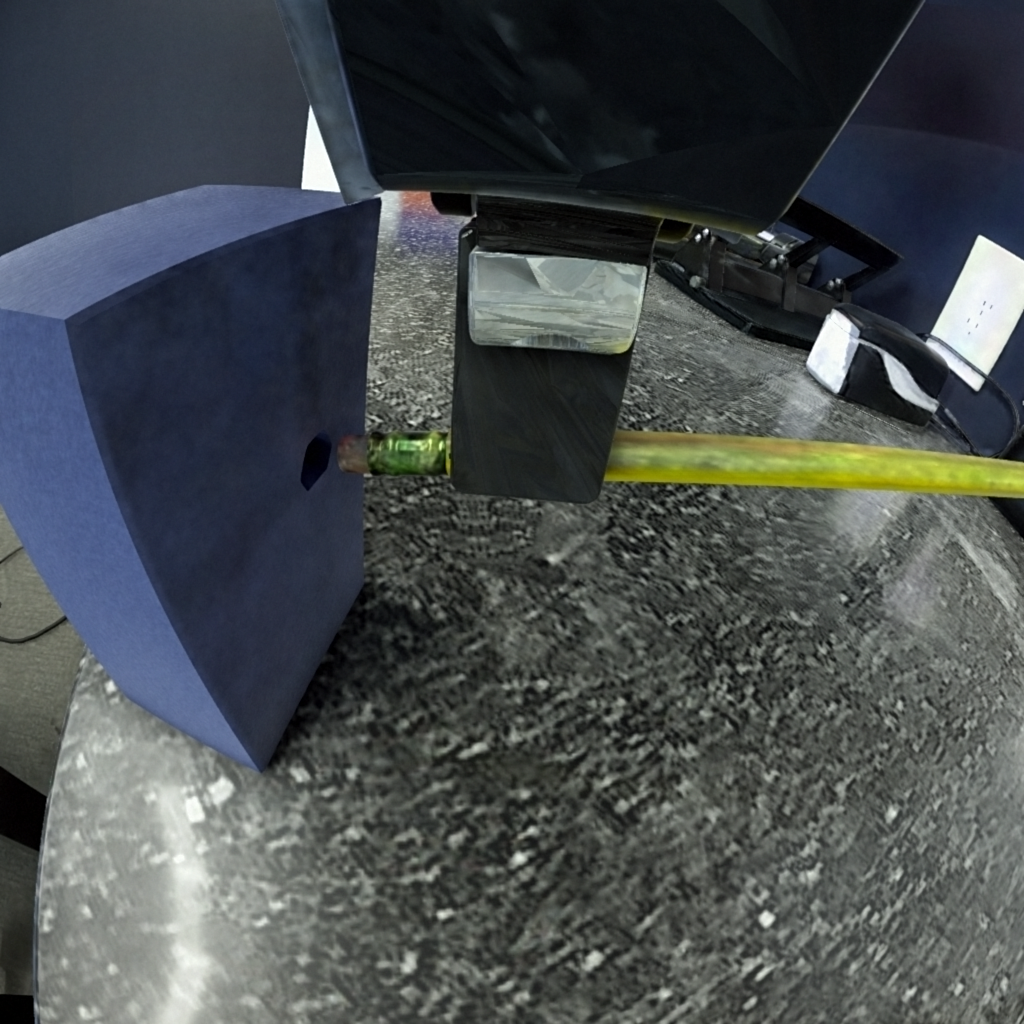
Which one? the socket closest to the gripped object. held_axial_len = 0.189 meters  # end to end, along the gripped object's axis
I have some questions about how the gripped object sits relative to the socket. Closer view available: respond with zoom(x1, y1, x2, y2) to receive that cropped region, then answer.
zoom(270, 350, 470, 550)
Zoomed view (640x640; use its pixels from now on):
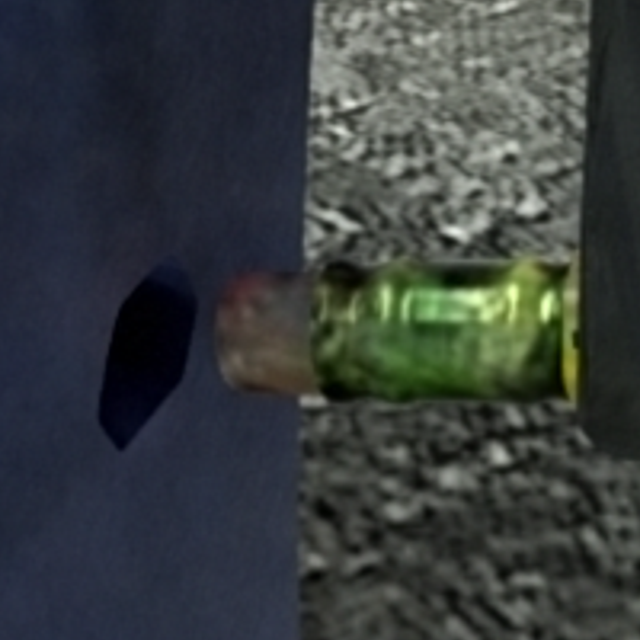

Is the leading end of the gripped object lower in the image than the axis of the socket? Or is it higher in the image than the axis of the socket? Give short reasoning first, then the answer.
Leading end at (232, 333), socket at (149, 357)
Gap along the axis ≈ 4.1 mm
Pushed straight in, it lands at (164, 312)
Its miss has a component of 47.1 px up in the image
Scale that way ≈ 19.39 px/mm
Offset = 47.1 / 19.39 = 2.4 mm
Answer: Higher

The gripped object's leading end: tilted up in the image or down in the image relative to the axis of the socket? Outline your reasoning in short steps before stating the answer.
Leading end at (232, 333)
10 mm back along its center line: (419, 331)
If it were straight, that would be at (410, 387)
The difference has a component of 56.2 px up in the image
At about 20.17 px/mm, that's 56.2 / 20.17 = 2.8 mm
Its back end leans asin(2.8 / 10) = 16° that way, so its leading end points down in the image
Answer: Down

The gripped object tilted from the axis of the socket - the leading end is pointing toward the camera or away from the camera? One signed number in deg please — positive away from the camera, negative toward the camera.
1

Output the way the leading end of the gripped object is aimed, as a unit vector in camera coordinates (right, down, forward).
[-1.00, -0.02, 0.05]

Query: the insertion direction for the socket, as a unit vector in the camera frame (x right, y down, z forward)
[-0.95, -0.29, 0.04]
